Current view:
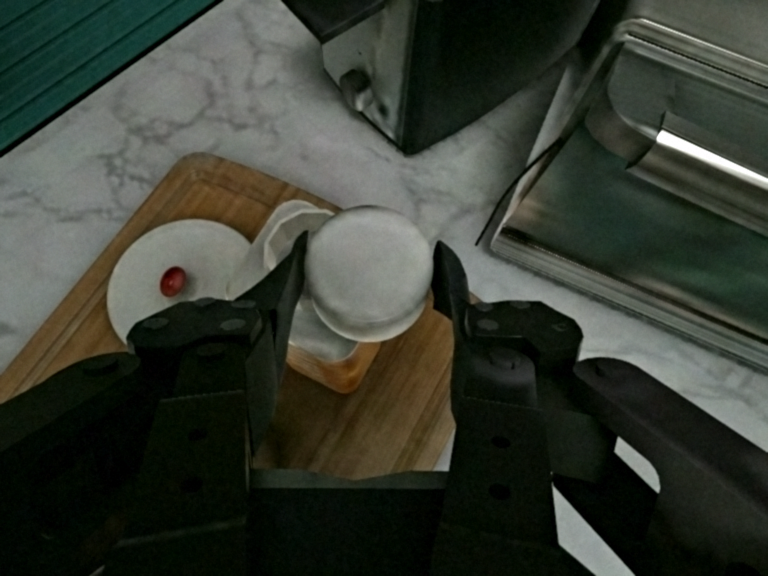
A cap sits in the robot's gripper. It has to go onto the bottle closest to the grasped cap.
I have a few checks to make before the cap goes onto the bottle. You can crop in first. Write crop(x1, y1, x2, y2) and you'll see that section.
crop(110, 60, 530, 480)
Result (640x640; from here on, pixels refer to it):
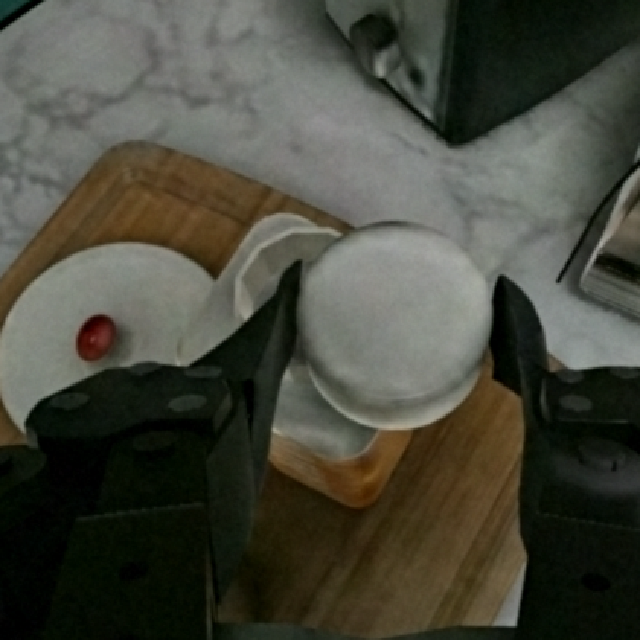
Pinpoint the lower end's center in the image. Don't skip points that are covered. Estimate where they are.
(395, 342)
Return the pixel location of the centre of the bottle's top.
(309, 294)
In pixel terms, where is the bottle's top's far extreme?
(302, 226)
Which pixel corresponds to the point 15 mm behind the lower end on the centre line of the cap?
(396, 319)
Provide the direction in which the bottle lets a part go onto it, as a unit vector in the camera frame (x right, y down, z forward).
[-0.04, 0.31, 0.95]
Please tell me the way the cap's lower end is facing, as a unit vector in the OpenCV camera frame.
[-0.03, 0.31, 0.95]
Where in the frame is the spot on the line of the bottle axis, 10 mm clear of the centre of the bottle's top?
(305, 278)
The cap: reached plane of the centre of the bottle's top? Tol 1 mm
No
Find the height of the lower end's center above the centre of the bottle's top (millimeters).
3.9
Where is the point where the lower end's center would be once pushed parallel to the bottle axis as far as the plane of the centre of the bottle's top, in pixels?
(395, 347)
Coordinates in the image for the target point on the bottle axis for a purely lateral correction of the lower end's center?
(307, 288)
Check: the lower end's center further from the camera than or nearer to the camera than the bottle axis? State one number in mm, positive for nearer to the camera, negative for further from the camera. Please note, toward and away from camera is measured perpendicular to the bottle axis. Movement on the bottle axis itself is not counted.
16.0
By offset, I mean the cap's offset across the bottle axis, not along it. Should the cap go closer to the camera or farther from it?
Farther
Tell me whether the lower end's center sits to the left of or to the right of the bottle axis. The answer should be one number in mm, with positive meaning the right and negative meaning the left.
19.1
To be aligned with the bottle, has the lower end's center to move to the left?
Yes
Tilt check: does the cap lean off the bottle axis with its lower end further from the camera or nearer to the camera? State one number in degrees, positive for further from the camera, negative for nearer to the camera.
0
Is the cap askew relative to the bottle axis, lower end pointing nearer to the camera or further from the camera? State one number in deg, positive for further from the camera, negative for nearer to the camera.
0
